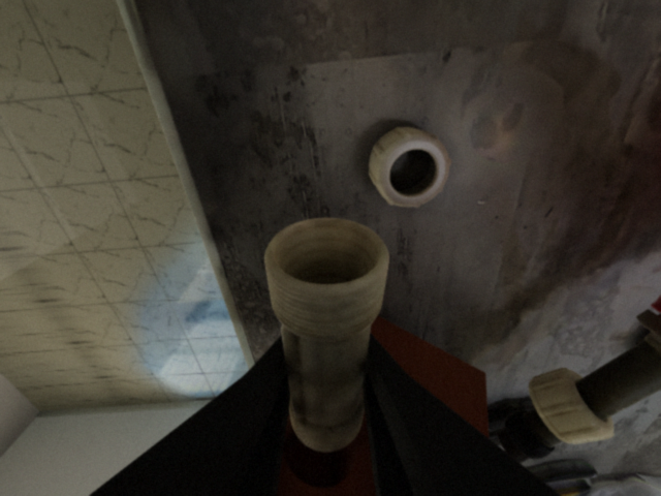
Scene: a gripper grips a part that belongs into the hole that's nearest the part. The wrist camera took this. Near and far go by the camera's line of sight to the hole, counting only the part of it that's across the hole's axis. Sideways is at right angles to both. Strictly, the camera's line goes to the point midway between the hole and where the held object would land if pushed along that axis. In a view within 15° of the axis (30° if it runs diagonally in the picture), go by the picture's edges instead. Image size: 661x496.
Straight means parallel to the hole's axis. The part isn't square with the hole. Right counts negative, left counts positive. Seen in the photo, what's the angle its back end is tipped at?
10°
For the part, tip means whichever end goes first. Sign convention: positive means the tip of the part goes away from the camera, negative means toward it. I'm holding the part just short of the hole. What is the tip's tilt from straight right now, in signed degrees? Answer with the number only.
12
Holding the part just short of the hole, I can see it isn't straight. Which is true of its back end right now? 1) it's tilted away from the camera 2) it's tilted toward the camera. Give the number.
2
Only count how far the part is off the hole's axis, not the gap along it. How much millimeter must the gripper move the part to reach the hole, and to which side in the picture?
2.3 mm to the right
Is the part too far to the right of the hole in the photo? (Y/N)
N
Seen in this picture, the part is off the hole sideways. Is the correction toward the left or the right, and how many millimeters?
Toward the right, 2.3 mm
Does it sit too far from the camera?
Yes.
